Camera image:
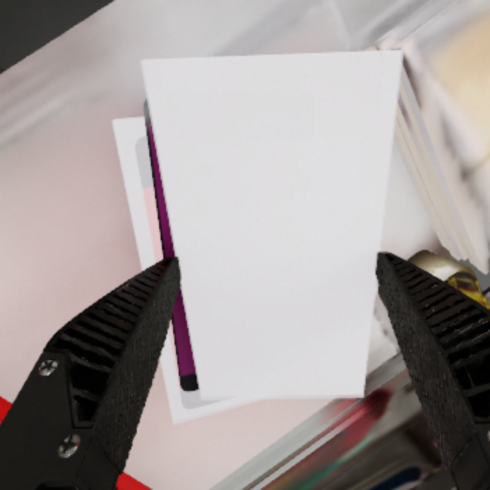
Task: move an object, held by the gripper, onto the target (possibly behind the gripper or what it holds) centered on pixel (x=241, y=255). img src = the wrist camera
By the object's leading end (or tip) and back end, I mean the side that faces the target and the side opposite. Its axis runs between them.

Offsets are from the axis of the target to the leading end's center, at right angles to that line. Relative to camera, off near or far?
Near
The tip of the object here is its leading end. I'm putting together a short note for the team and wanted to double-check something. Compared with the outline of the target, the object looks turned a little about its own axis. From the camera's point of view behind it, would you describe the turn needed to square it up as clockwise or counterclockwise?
Clockwise
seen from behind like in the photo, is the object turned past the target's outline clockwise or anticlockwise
anticlockwise
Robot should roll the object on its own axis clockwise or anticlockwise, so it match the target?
clockwise
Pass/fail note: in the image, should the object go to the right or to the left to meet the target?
To the left
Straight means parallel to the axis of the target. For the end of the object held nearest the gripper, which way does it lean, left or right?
left
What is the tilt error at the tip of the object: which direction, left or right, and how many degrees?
Right, 15.8°
